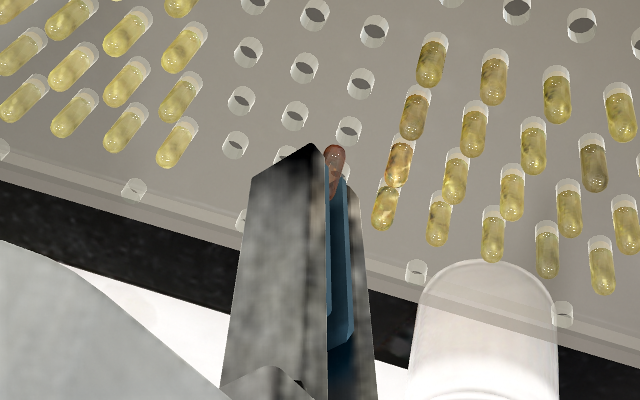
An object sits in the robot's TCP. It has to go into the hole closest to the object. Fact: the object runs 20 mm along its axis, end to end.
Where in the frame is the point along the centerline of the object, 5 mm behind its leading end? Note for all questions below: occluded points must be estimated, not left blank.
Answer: (332, 160)
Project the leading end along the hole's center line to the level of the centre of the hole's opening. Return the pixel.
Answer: (341, 134)
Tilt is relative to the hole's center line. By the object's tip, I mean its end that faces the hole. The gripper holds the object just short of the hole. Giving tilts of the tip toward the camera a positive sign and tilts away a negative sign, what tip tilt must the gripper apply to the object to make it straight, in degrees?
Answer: -9°
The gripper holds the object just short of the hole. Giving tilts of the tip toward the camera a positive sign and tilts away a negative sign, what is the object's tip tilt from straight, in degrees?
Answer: +9°
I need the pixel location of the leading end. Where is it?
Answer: (336, 147)
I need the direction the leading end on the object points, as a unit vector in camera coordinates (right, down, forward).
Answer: [0.22, -0.72, 0.66]
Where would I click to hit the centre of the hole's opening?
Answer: (346, 136)
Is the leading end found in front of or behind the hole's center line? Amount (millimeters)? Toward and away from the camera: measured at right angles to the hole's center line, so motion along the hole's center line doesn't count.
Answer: 0.0 mm
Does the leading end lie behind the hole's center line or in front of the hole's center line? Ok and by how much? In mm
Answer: 0.0 mm
